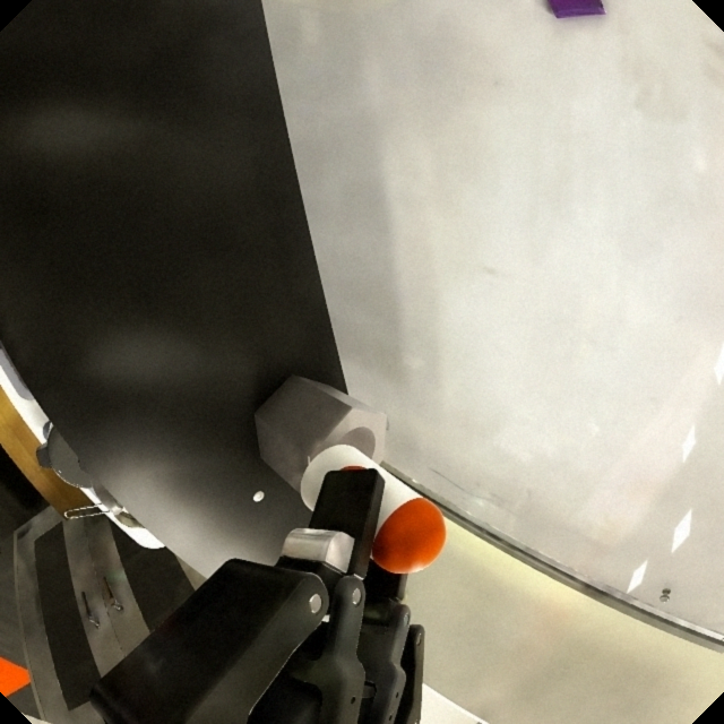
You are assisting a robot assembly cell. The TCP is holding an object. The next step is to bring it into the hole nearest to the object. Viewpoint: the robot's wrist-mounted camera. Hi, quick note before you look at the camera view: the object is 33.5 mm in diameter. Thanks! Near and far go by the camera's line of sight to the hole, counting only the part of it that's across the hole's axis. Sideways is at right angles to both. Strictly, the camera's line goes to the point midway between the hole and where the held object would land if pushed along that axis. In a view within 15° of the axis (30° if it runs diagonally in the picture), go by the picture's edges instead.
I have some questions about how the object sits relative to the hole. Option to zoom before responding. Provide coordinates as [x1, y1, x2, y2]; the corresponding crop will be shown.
[190, 300, 520, 630]
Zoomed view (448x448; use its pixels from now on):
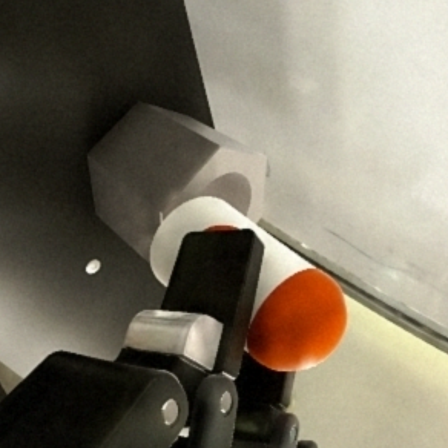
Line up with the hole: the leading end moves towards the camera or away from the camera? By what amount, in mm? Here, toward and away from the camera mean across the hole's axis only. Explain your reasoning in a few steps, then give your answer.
Leading end at (194, 242), hole at (218, 215)
Gap along the axis ≈ 7.8 mm
Pushed straight in, it lands at (178, 231)
Its miss has a component of 23.5 px towards the camera
Scale that way ≈ 1.65 px/mm
Offset = 23.5 / 1.65 = 14.2 mm
Answer: Away, 14.2 mm
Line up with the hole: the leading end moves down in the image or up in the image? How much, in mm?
Up, 12.5 mm
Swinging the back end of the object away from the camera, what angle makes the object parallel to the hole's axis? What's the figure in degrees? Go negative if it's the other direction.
11
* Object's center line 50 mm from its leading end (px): (305, 326)
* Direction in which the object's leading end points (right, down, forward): [-0.61, -0.20, 0.77]
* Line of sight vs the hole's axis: 57°
